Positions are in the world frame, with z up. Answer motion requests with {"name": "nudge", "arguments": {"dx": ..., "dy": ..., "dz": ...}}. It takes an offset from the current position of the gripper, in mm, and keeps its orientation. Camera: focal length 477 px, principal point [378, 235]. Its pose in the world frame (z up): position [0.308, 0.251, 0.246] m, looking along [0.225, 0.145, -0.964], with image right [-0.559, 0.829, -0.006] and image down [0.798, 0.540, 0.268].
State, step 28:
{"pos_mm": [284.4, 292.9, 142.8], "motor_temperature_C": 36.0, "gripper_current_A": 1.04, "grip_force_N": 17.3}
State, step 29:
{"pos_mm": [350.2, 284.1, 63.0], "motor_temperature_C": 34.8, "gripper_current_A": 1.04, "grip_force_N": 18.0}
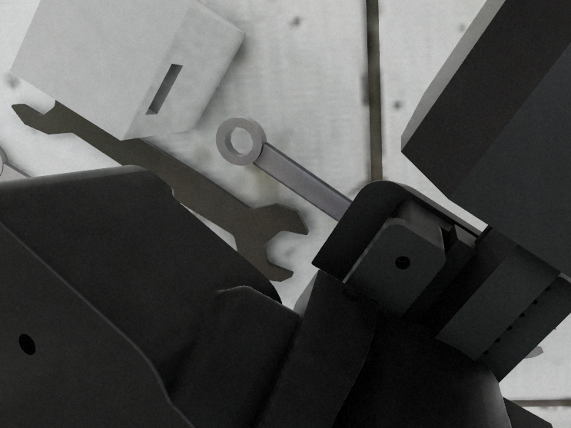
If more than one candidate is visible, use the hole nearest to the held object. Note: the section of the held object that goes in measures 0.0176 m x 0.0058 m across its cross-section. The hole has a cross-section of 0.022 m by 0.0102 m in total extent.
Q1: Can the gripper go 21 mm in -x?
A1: {"name": "nudge", "arguments": {"dx": -21.0, "dy": 0.0, "dz": 0.0}}
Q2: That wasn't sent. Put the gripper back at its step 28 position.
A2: {"name": "nudge", "arguments": {"dx": -65.8, "dy": 8.8, "dz": 79.8}}
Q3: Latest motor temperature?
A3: 34.8 C
